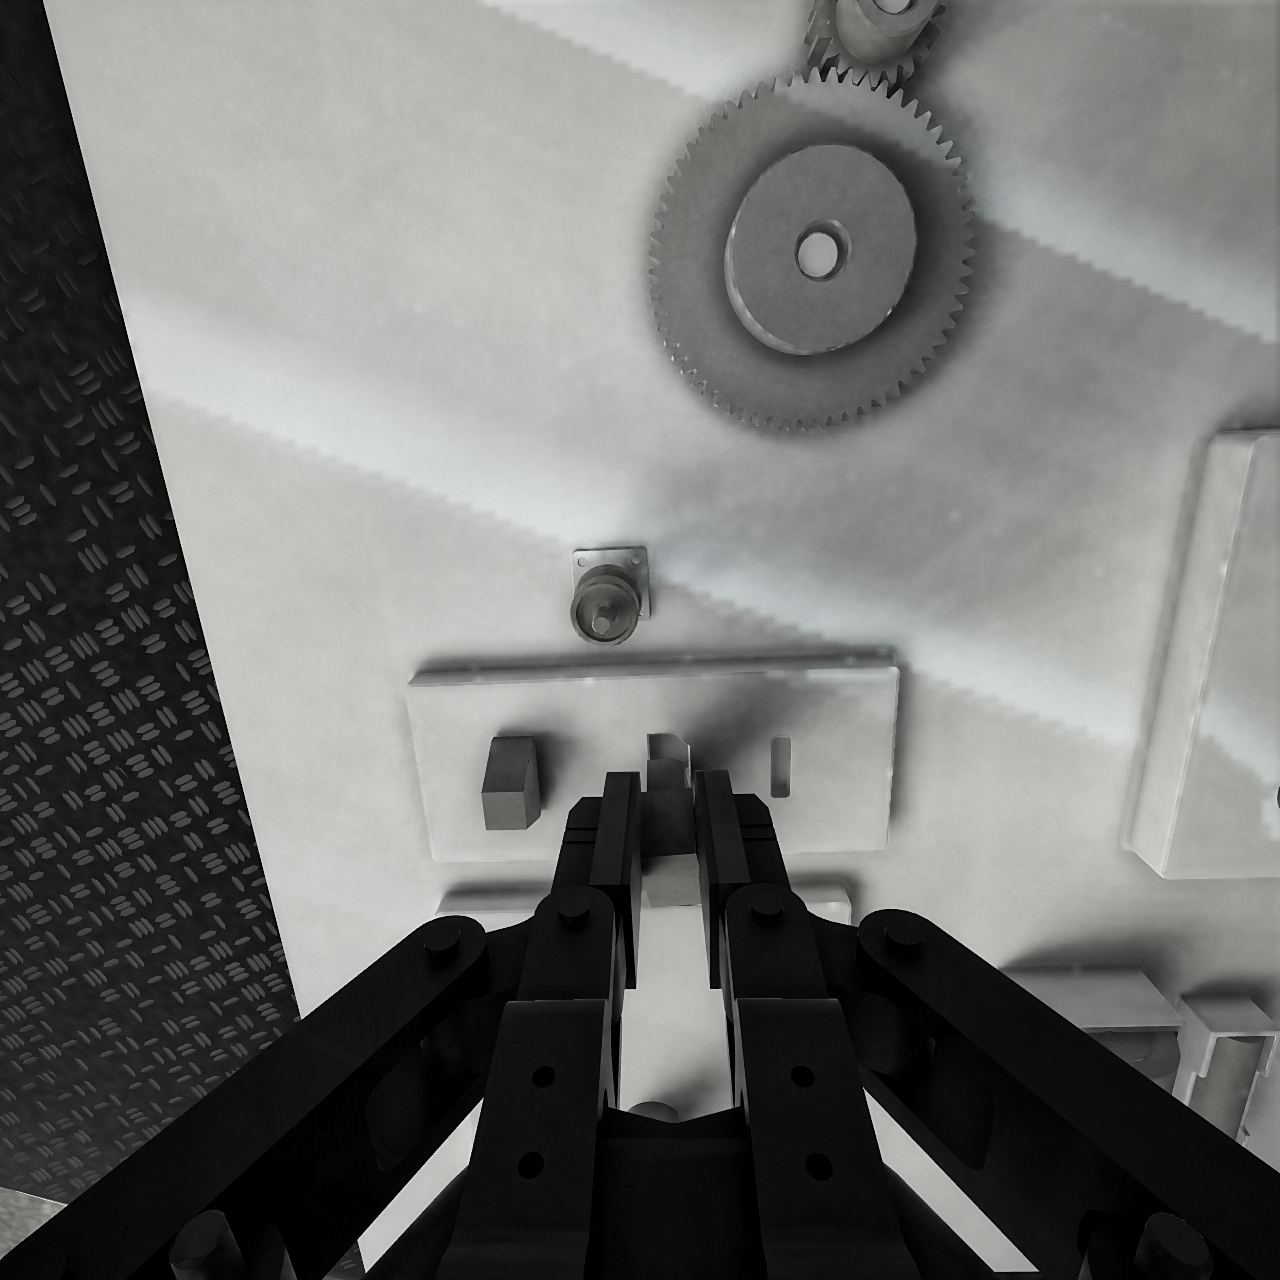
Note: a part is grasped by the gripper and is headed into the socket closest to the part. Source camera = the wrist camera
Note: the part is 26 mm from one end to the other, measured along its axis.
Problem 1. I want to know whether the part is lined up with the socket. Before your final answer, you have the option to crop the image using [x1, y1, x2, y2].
[530, 690, 750, 910]
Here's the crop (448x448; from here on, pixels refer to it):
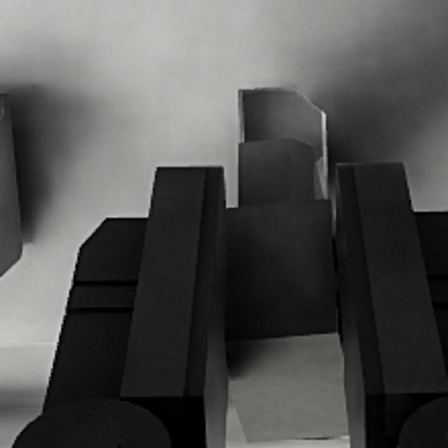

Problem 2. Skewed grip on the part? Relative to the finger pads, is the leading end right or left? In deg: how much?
0 degrees

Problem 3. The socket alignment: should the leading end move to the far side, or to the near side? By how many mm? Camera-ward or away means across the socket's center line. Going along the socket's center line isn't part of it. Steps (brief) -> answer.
Leading end at (284, 183), socket at (284, 159)
Gap along the axis ≈ 6.2 mm
Pushed straight in, it lands at (283, 157)
Its miss has a component of 1.9 px to the near side
Scale that way ≈ 7.45 px/mm
Offset = 1.9 / 7.45 = 0.3 mm
=> 0.3 mm to the far side

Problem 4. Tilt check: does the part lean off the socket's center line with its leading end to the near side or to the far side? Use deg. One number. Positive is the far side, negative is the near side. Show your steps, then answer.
Leading end at (284, 183)
20 mm back along its center line: (288, 339)
If it were straight, that would be at (288, 281)
The difference has a component of 68.9 px to the far side
At about 8.26 px/mm, that's 68.9 / 8.26 = 8.3 mm
Its rear end leans asin(8.3 / 20) = 25° that way, so its leading end points to the near side
=> -25

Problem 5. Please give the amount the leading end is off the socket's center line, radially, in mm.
0.3
